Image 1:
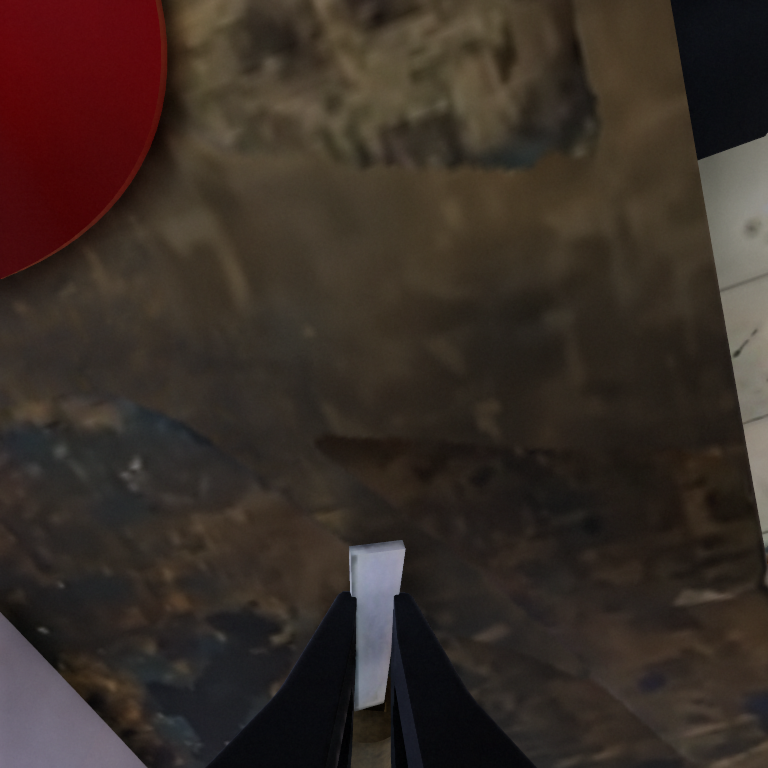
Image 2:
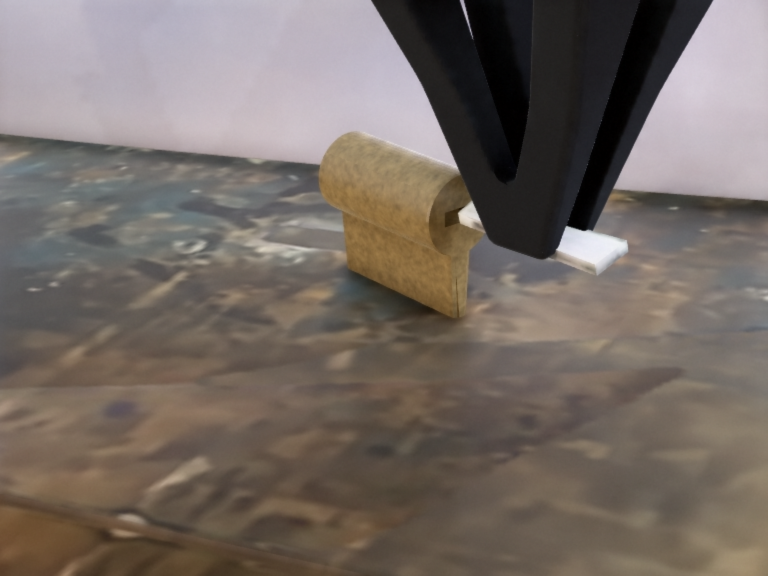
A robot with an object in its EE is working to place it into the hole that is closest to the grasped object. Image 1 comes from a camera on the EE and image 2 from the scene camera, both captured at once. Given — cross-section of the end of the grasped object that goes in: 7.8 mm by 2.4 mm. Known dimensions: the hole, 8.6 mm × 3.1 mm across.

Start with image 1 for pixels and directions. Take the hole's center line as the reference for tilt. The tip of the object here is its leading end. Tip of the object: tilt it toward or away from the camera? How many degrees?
Toward, 2°

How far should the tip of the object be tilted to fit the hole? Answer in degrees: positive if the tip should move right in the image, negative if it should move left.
-3°

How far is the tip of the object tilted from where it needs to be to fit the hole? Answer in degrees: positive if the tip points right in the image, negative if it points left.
+3°

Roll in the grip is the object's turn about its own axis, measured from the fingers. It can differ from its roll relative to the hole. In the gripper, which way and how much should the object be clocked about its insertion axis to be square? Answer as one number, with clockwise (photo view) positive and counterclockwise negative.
11°

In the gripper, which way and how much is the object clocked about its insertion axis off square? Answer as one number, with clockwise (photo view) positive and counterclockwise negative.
-11°

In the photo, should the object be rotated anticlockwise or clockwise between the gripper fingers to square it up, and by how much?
It should be rotated 11° clockwise between the fingers.

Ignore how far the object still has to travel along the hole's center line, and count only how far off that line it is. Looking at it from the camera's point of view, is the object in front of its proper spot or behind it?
front

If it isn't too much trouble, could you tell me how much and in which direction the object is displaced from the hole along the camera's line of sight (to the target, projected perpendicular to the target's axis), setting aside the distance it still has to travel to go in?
1.6 mm toward the camera

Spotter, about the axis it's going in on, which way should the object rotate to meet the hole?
Clockwise

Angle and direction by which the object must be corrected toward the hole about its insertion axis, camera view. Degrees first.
12° clockwise

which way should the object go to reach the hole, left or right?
left
